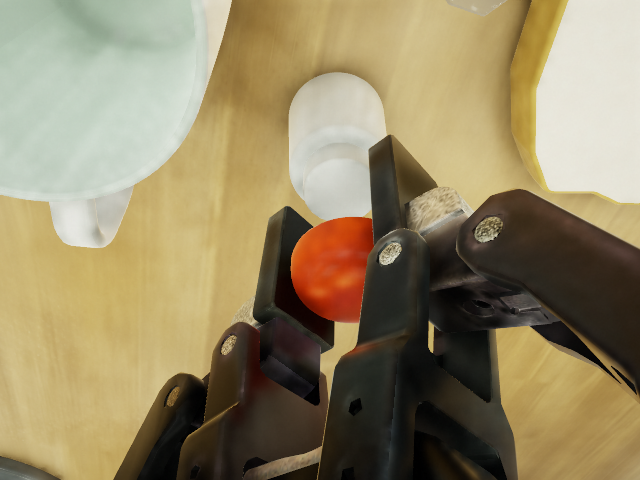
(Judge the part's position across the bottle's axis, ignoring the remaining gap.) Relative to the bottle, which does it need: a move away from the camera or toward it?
toward

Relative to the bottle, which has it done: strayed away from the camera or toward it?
away

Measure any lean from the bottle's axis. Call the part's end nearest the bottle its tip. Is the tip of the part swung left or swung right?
It's swung right.

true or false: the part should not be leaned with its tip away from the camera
false

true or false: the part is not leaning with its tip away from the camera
true

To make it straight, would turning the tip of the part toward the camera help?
No

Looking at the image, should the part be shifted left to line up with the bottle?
Yes

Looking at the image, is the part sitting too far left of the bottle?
No

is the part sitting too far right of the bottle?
yes
